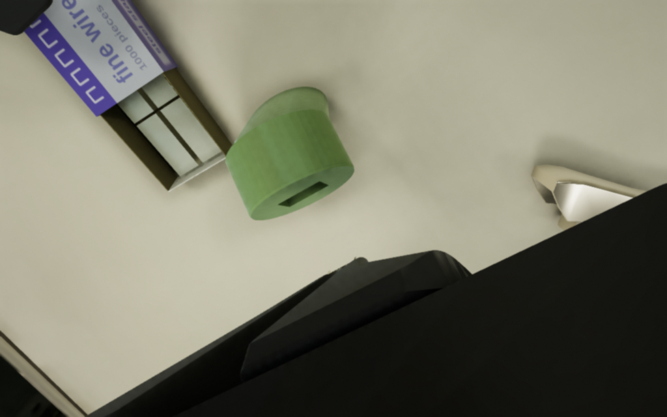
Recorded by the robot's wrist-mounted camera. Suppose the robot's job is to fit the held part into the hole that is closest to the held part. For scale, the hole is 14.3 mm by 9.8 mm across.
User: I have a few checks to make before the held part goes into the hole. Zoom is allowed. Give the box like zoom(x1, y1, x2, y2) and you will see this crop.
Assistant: zoom(180, 150, 370, 340)
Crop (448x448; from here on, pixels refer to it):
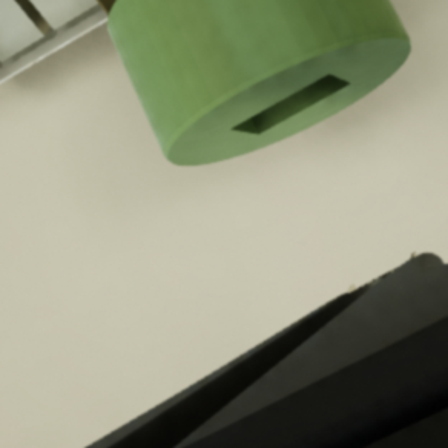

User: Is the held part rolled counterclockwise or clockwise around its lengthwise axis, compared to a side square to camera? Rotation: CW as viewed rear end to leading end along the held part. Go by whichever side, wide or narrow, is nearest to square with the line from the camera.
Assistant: Counterclockwise

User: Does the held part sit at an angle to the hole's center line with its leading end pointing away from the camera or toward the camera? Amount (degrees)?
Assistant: Toward, 11°

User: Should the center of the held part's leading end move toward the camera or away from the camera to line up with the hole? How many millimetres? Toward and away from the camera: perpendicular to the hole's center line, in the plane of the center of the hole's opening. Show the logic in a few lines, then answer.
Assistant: Leading end at (380, 273), hole at (292, 105)
Gap along the axis ≈ 23.8 mm
Pushed straight in, it lands at (295, 95)
Its miss has a component of 8.0 px toward the camera
Scale that way ≈ 1.92 px/mm
Offset = 8.0 / 1.92 = 4.2 mm
=> Away, 4.2 mm

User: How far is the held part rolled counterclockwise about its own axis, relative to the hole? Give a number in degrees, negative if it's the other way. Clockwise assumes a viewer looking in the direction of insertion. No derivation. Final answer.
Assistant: -2

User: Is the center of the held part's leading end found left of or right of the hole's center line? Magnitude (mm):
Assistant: Right, 0.9 mm

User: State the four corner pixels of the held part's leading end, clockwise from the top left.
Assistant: (350, 285), (415, 251), (412, 260), (344, 295)

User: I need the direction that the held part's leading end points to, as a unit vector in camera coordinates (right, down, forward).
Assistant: [-0.48, -0.87, -0.02]

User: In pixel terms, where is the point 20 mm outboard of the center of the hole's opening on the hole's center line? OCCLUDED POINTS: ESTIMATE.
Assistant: (360, 249)

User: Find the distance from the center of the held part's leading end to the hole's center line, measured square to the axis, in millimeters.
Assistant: 4.3 mm
